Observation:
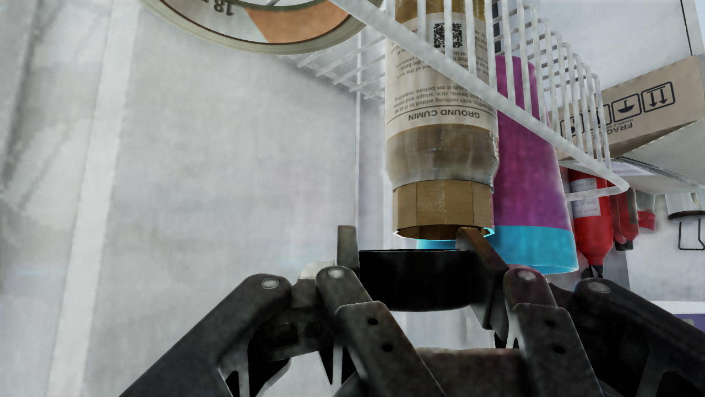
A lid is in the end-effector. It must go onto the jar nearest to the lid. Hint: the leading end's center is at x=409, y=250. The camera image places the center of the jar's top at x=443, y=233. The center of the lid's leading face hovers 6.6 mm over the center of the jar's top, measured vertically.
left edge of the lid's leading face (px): x=352, y=250
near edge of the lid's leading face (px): x=407, y=251
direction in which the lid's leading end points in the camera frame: [-0.01, -0.99, 0.10]
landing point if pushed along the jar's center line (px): x=409, y=232
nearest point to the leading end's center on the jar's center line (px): x=443, y=251
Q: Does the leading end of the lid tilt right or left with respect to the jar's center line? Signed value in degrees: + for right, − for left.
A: -1
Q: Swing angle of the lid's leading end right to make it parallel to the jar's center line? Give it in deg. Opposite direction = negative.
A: 1
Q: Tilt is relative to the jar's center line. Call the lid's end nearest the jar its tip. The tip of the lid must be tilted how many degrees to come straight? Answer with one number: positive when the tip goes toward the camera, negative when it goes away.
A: -8°
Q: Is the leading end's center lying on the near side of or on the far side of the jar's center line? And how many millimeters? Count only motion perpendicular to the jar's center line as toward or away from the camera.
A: Hard to tell from this view: somewhere between 6 mm to the near side and 5 mm to the far side. A closer look or another angle would help.
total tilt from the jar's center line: 8°
